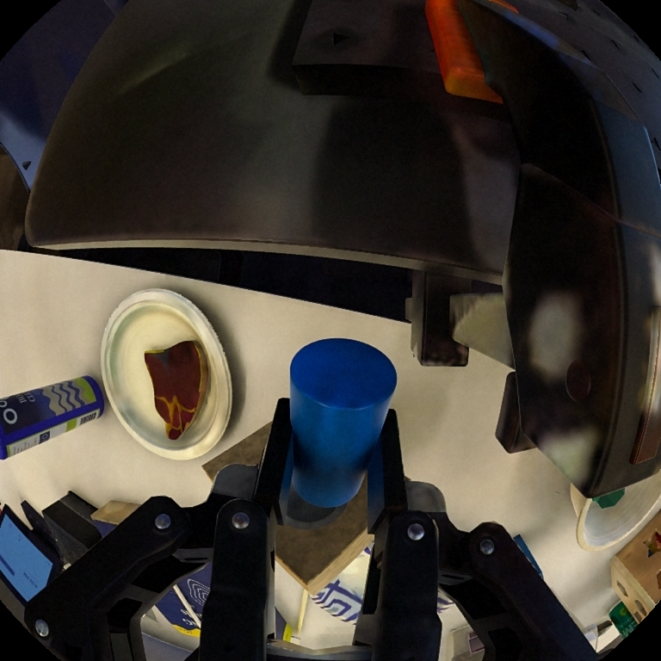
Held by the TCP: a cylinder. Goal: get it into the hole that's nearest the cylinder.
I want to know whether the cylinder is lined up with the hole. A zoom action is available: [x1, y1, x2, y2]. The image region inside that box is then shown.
[200, 290, 510, 600]
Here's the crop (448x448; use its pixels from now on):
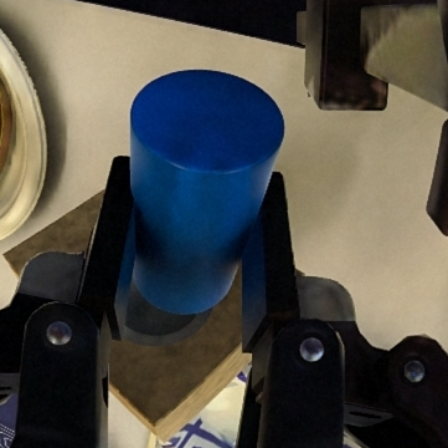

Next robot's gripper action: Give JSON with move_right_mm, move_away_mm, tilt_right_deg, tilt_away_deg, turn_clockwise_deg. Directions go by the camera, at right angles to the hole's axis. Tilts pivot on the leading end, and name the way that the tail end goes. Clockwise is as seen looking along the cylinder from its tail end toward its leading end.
{"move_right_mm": -9.1, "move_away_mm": 5.4, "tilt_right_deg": -6, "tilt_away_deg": 2, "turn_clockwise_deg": 0}
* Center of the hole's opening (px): [156, 294]
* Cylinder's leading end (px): [182, 269]
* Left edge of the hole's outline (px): [109, 297]
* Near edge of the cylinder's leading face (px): [189, 315]
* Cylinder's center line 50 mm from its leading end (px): [201, 150]
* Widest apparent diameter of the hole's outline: 93 px
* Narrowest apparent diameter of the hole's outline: 79 px
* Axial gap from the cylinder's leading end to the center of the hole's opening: 25 mm
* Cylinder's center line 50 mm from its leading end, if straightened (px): [176, 144]
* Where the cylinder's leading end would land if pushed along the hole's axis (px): [185, 305]
